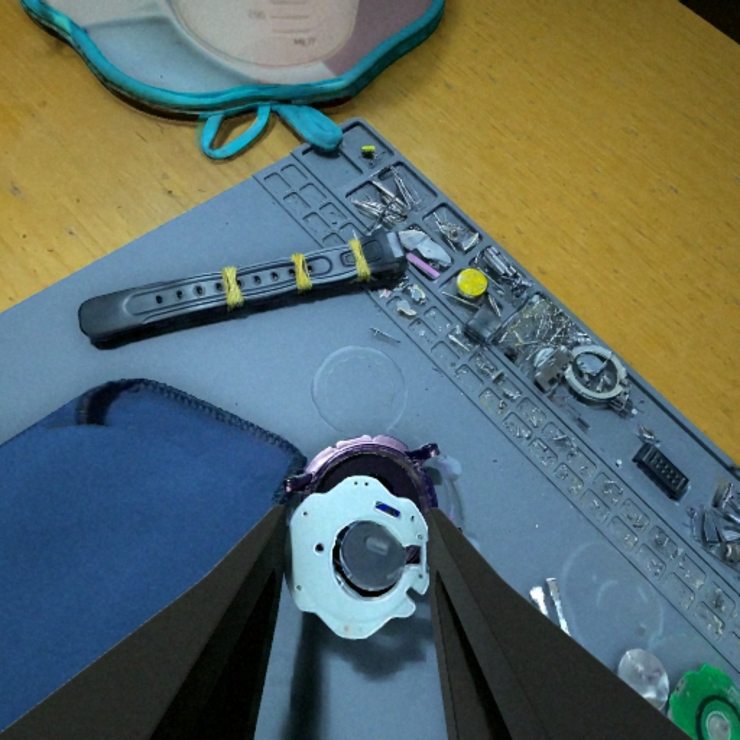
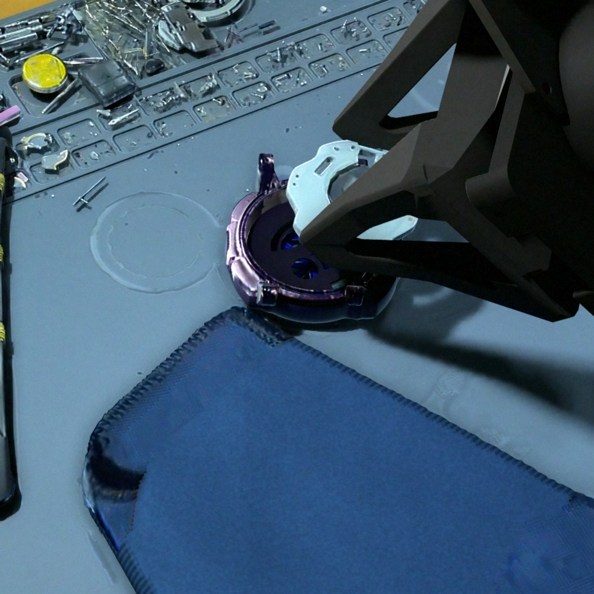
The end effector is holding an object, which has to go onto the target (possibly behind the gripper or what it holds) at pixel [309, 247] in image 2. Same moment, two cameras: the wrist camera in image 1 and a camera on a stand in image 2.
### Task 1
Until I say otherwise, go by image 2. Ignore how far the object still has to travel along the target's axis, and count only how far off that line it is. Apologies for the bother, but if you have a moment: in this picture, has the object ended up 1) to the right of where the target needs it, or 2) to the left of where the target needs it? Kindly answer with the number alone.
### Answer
1

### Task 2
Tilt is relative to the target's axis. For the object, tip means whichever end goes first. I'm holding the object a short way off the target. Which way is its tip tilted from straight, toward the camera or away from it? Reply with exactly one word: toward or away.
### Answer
away

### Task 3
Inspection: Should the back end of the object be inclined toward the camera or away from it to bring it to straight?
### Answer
The back end should be inclined 9° away from the camera.

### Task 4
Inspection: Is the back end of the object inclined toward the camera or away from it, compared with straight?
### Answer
The back end is inclined 9° toward the camera.

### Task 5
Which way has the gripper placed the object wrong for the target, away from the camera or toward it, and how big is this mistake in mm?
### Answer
Toward the camera, 8.4 mm.

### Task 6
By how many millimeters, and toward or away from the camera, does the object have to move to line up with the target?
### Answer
8.4 mm away from the camera.
